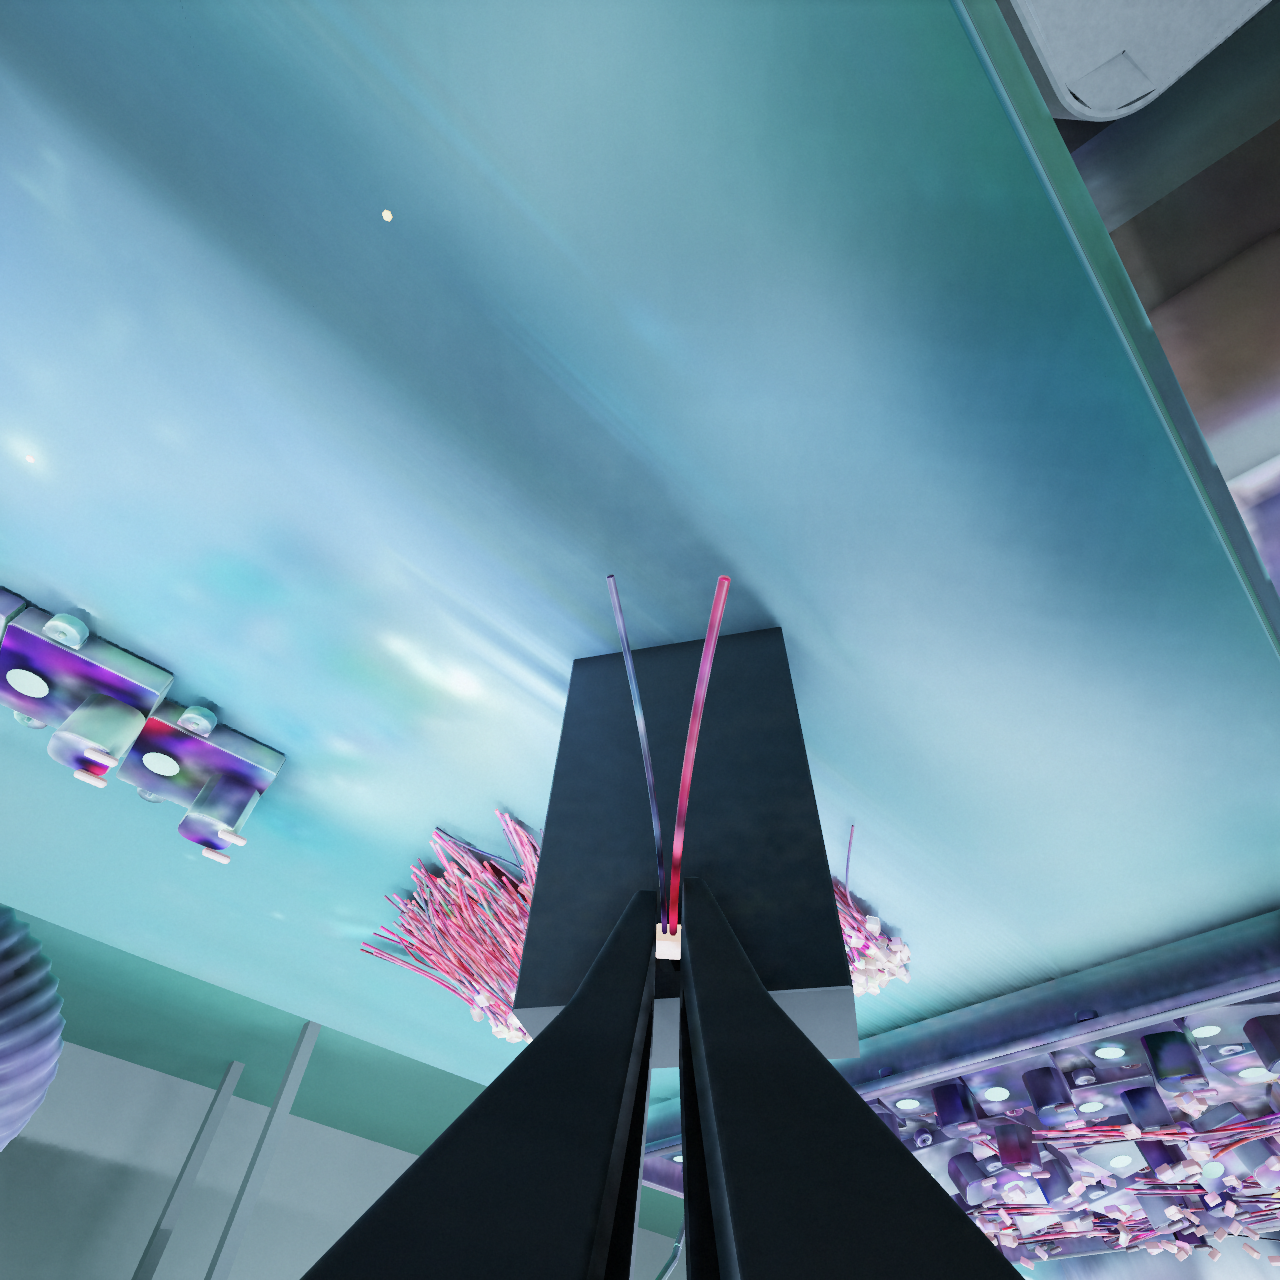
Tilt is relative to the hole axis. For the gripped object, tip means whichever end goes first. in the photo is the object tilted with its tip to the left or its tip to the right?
left
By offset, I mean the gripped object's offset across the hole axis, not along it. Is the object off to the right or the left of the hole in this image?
The left
